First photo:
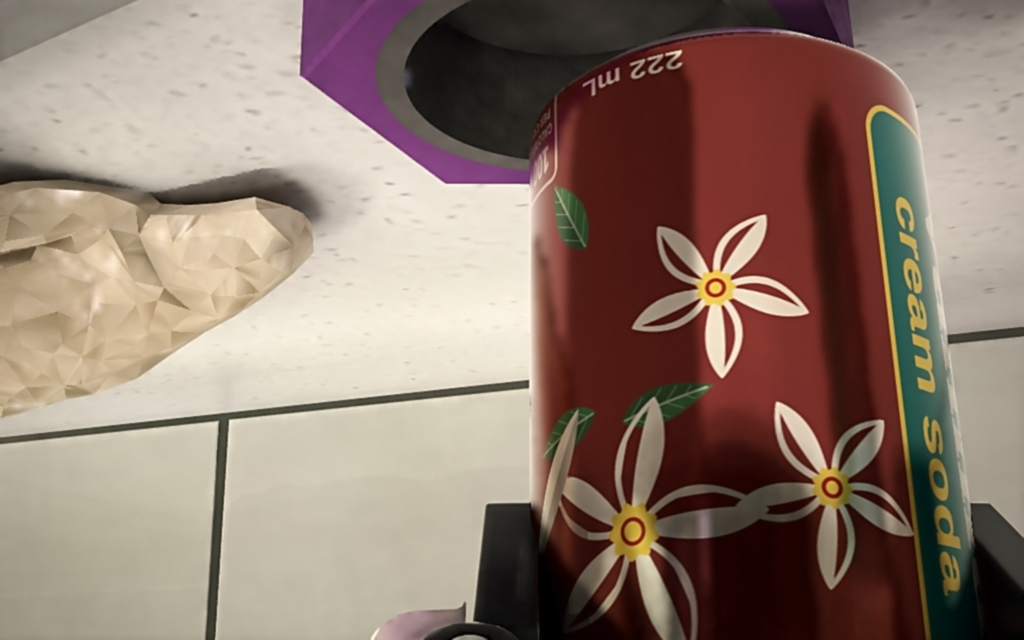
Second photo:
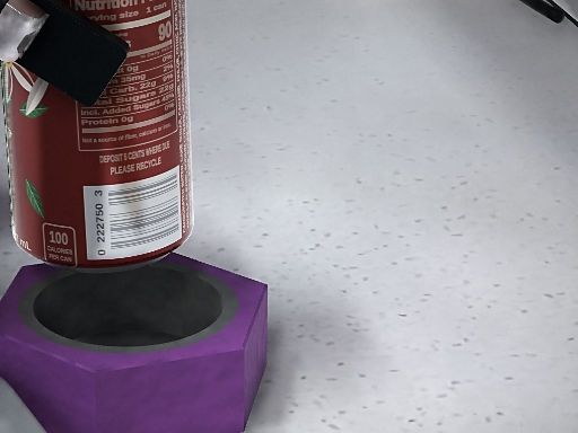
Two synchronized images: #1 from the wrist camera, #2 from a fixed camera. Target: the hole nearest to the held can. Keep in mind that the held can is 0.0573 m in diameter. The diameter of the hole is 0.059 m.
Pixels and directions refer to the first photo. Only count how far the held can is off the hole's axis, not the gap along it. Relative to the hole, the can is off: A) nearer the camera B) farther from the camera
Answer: A

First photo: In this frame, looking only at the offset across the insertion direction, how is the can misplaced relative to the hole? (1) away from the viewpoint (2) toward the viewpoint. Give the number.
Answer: 2

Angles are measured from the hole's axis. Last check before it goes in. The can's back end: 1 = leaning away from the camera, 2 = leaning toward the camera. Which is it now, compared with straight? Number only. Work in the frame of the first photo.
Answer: 2

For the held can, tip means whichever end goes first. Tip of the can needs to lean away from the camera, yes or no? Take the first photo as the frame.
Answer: No

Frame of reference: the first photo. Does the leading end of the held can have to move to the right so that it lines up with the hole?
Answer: No

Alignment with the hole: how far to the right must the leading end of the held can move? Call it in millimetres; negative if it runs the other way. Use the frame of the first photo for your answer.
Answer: -20.6
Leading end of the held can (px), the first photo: (715, 112)
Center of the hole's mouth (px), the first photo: (582, 81)
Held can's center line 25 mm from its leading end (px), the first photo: (725, 262)
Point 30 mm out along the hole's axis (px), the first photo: (590, 250)
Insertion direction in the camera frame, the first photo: [-0.02, -0.95, 0.32]
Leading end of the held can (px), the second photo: (104, 243)
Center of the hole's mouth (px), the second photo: (128, 304)
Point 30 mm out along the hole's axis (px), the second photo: (127, 215)
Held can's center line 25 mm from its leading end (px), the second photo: (100, 170)
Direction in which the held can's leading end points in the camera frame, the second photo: [0.02, 0.91, 0.41]
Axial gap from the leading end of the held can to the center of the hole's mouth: 11.9 mm
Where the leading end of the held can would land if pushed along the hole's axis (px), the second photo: (105, 277)
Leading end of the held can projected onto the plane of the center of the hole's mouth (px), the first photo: (710, 44)

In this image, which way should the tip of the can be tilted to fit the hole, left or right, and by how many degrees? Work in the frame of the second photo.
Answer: Left, 2 degrees

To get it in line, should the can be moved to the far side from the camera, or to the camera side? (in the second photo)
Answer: To the camera side, 20.9 mm.
